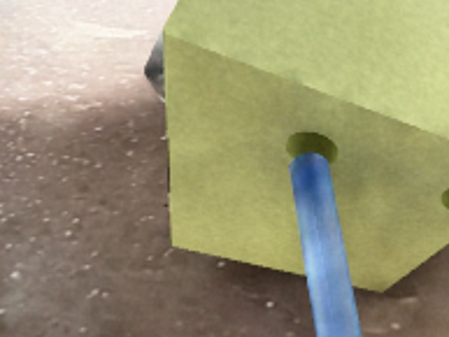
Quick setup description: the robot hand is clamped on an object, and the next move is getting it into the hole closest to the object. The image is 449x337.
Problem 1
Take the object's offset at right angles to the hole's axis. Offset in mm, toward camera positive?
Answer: 2.6 mm
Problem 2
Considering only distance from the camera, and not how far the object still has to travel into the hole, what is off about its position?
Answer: It is too close to the camera
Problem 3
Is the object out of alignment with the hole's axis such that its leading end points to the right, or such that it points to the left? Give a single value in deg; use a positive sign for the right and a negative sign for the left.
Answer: -19
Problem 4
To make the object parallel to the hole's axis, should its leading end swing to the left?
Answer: No
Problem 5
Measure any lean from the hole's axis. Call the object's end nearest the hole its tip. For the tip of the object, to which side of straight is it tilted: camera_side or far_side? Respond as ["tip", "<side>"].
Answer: ["tip", "camera_side"]
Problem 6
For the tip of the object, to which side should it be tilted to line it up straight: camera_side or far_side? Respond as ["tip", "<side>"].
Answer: ["tip", "far_side"]
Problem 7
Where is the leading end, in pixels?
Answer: [307, 159]
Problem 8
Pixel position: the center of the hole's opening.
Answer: [312, 149]
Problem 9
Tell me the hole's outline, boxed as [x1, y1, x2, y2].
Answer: [285, 131, 338, 166]
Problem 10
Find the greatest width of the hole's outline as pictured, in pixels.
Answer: 54
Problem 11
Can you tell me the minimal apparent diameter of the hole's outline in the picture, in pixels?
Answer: 33
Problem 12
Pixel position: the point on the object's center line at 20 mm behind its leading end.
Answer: [324, 254]
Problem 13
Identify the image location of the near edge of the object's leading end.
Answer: [310, 150]
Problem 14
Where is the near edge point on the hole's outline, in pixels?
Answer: [315, 132]
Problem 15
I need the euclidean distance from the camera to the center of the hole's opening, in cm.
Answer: 8.8 cm
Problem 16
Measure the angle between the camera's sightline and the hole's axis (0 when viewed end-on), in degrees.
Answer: 51
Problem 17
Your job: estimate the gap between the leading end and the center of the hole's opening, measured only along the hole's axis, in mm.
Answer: 4.7
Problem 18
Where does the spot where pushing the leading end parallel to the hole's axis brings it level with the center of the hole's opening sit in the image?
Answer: [311, 141]
